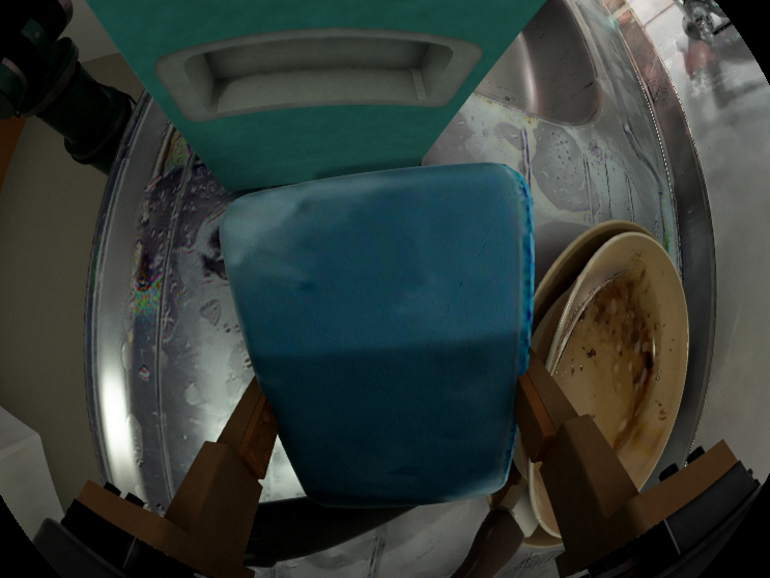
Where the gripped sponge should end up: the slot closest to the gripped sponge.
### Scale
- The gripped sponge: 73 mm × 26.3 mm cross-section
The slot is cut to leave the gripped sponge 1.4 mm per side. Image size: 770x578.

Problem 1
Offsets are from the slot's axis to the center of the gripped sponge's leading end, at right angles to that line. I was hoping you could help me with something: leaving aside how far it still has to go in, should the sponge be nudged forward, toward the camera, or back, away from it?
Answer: back

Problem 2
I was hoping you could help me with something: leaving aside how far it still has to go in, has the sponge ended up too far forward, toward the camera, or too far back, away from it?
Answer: forward

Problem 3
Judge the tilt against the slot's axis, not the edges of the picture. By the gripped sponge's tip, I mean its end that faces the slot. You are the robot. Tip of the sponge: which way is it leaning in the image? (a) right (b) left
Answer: b

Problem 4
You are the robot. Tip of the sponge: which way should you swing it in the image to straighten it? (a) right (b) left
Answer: a

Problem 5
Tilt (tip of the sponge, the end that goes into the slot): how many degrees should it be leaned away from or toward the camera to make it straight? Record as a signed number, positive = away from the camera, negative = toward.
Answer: 17°

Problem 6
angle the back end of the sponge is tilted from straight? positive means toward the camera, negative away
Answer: -17°

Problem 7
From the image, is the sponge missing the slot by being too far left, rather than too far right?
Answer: No

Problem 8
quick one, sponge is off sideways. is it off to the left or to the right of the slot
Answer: to the right

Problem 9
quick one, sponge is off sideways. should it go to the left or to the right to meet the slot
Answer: to the left
